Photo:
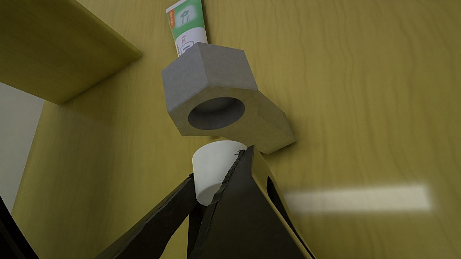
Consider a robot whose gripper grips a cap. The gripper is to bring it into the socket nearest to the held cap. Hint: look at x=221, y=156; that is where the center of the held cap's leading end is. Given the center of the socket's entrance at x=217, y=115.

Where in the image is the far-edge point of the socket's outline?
x=220, y=128
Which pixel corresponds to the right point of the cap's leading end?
x=249, y=151
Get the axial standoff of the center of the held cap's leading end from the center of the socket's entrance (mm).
18.3 mm
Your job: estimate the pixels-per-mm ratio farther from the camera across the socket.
1.1
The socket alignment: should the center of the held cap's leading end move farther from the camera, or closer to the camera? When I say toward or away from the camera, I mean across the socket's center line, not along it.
Closer
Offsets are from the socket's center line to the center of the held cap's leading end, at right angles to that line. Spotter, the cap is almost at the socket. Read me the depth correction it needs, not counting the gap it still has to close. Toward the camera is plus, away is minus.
+5.2 mm
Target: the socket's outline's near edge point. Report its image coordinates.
x=213, y=98
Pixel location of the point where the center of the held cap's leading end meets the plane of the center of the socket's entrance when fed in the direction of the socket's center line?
x=212, y=122
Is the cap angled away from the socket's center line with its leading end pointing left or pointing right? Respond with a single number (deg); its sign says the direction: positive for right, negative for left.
4
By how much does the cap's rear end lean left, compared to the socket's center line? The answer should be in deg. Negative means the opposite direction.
4
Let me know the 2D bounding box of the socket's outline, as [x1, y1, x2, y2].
[187, 96, 245, 130]
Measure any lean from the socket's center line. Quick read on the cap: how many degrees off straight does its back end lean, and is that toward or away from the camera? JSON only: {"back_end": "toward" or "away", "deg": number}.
{"back_end": "toward", "deg": 10}
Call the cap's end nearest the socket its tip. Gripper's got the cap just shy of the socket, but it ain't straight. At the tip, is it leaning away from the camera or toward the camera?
Away
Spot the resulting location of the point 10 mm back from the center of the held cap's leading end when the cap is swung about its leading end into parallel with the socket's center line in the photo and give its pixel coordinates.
x=226, y=178
